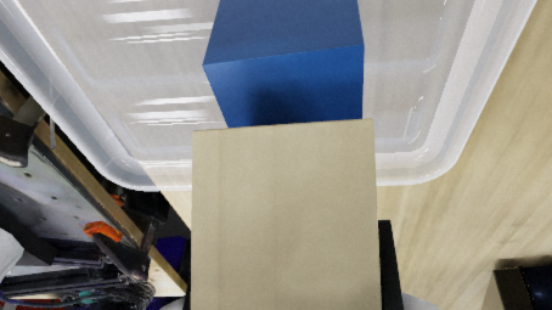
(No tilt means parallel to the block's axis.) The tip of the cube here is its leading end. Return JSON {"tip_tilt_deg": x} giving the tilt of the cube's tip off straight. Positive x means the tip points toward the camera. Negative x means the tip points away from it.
{"tip_tilt_deg": 28}
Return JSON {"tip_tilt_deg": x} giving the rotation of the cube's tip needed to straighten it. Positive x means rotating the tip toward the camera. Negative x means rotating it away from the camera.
{"tip_tilt_deg": -28}
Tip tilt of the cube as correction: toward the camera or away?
As correction, the tip should be tilted 28° away from the camera.
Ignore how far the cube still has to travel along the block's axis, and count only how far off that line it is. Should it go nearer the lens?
No
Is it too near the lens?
Yes
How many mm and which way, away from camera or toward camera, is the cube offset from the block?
1 mm toward the camera.
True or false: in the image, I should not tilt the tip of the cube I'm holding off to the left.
True
